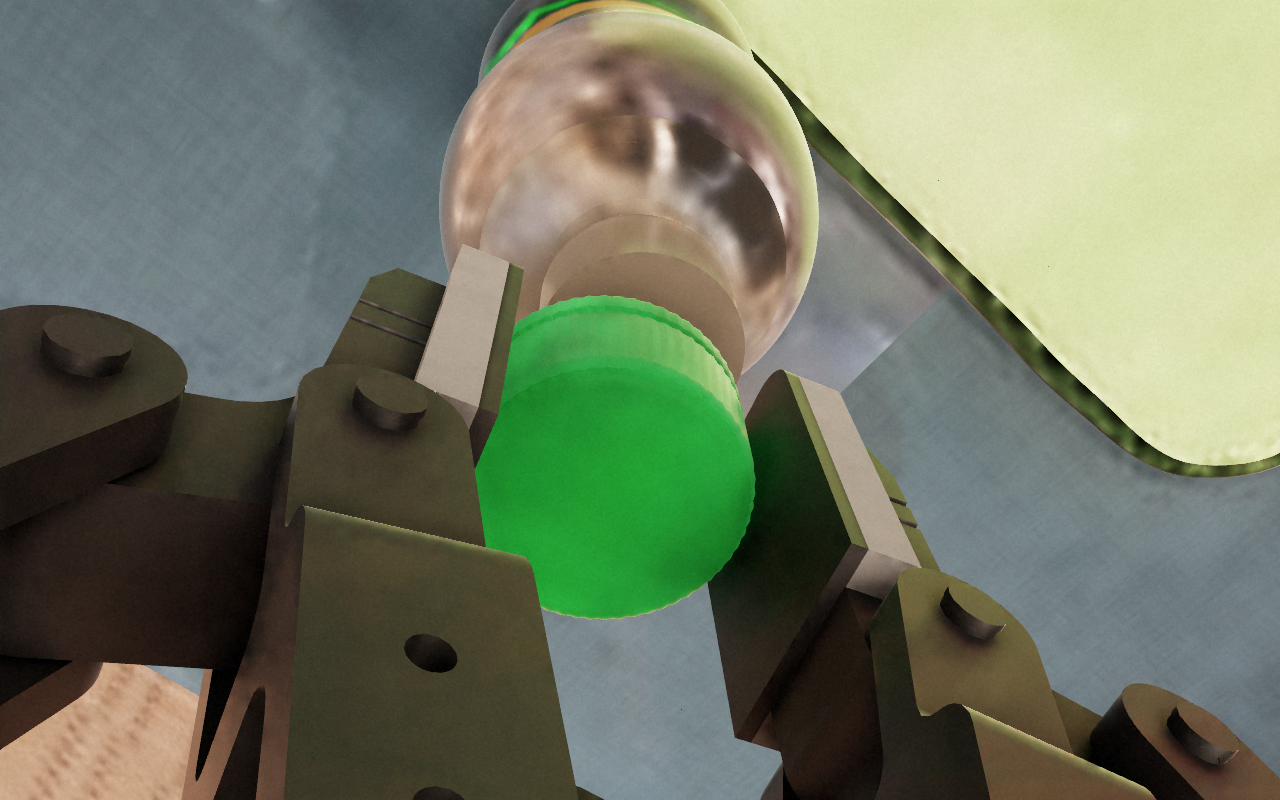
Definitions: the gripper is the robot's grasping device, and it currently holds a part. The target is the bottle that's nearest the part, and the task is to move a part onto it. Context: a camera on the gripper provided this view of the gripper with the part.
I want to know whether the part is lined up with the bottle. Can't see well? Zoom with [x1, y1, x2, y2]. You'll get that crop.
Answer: [340, 120, 900, 680]
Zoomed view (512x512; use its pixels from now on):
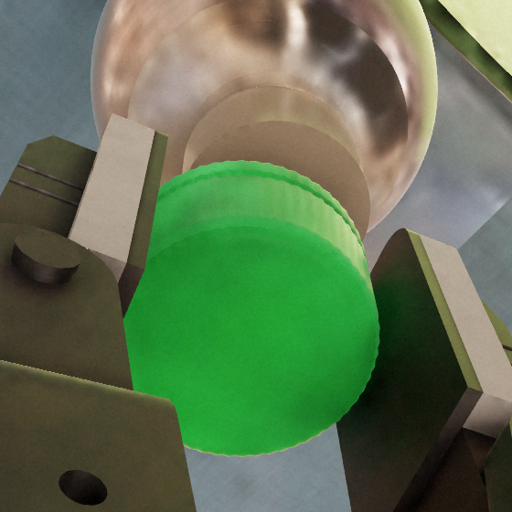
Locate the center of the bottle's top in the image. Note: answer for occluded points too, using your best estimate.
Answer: (274, 212)
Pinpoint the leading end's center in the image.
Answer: (240, 276)
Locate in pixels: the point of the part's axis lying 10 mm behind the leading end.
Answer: (242, 315)
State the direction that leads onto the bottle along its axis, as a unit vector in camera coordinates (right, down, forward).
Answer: [-0.03, -0.44, 0.90]
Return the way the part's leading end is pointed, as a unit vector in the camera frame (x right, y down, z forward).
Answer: [-0.05, -0.43, 0.90]
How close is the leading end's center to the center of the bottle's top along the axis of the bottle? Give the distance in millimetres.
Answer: 15 mm
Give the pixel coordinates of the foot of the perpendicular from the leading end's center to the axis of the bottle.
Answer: (279, 260)
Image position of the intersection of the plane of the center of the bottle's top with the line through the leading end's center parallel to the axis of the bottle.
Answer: (240, 226)
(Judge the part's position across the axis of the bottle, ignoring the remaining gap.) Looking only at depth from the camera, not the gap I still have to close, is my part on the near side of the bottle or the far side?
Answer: It's on the far side.
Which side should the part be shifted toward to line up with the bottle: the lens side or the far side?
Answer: the lens side
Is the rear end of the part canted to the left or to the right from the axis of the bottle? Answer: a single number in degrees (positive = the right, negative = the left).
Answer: 1
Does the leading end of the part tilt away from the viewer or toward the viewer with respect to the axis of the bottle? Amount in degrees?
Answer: 1 degree away
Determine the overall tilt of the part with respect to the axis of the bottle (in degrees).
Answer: 1
